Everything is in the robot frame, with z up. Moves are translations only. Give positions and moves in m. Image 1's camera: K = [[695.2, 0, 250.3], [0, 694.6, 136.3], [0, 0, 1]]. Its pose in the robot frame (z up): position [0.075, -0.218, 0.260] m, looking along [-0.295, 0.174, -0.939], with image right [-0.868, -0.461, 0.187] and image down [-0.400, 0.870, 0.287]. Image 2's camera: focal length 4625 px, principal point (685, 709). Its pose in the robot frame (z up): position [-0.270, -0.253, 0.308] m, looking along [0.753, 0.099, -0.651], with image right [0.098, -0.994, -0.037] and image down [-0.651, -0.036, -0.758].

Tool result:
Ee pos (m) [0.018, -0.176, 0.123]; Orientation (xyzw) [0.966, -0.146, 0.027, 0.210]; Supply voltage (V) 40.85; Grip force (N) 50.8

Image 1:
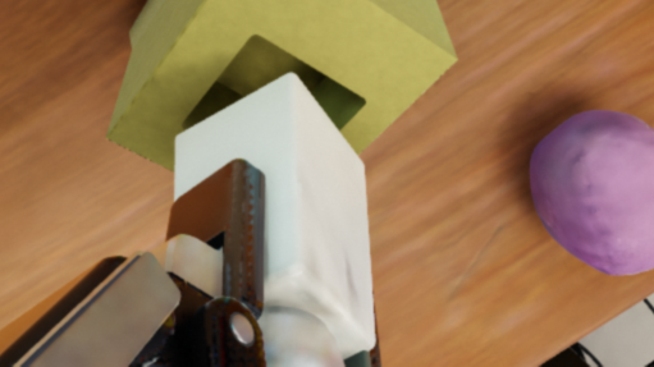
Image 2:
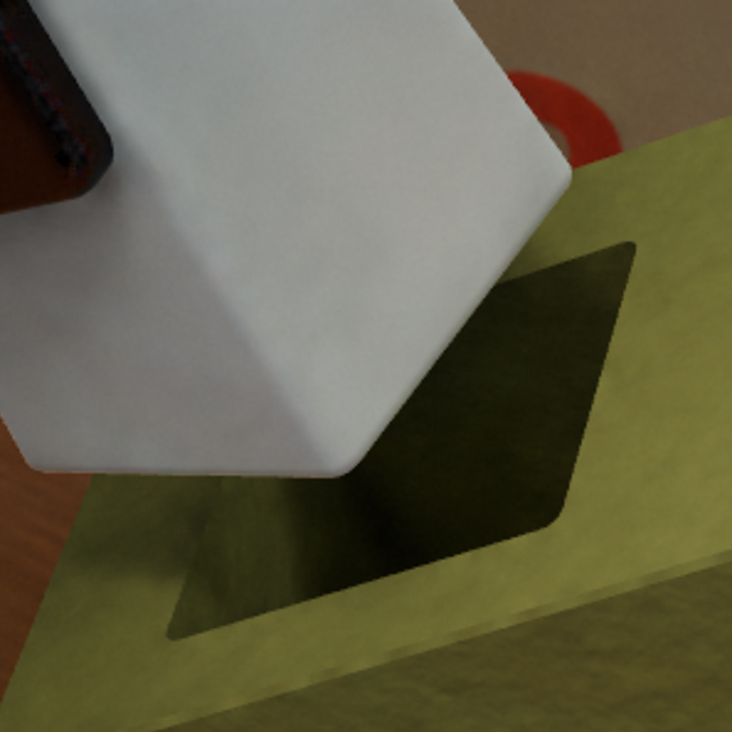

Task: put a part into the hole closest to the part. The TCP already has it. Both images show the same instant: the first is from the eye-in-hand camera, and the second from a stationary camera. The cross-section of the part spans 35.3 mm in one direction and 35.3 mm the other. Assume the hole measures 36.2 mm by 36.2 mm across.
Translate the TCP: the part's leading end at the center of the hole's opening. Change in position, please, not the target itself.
[0.001, -0.007, -0.011]
